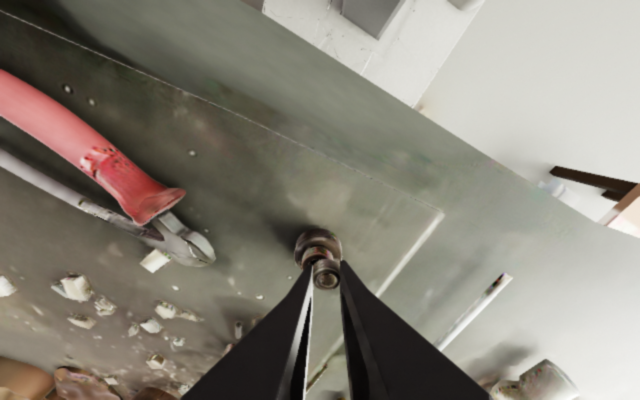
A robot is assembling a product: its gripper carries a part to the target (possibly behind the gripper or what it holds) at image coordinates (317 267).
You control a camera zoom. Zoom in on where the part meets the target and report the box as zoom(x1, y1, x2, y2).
zoom(280, 220, 380, 320)
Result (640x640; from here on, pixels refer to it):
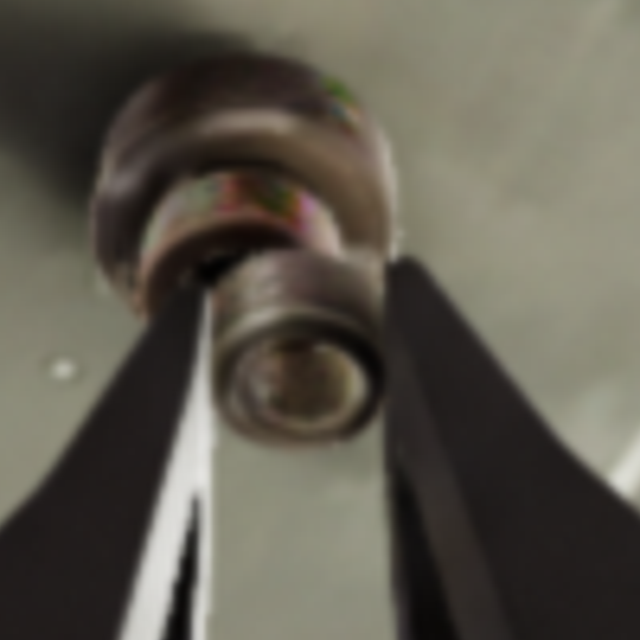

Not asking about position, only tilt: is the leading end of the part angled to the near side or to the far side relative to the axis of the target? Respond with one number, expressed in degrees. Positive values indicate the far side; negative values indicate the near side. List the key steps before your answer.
Leading end at (295, 313)
10 mm back along its center line: (297, 400)
If it were straight, that would be at (295, 398)
The difference has a component of 2.2 px to the far side
At about 9.16 px/mm, that's 2.2 / 9.16 = 0.2 mm
Its rear end leans asin(0.2 / 10) = 1° that way, so its leading end points to the near side
Final answer: -1

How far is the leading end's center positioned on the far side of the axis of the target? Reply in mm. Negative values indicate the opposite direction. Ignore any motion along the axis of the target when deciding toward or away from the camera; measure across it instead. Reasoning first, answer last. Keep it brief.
Leading end at (295, 313), target at (239, 305)
Gap along the axis ≈ 1.5 mm
Pushed straight on, it lands at (295, 301)
Its miss has a component of 5.7 px to the near side
Scale that way ≈ 8.63 px/mm
Offset = 5.7 / 8.63 = 0.7 mm
Final answer: -0.7
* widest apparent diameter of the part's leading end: 177 px
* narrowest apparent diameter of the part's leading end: 135 px
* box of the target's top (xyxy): [137, 221, 343, 384]
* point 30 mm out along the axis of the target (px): (223, 605)
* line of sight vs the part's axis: 43 deg
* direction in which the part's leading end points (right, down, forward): [0.02, -0.41, 0.91]
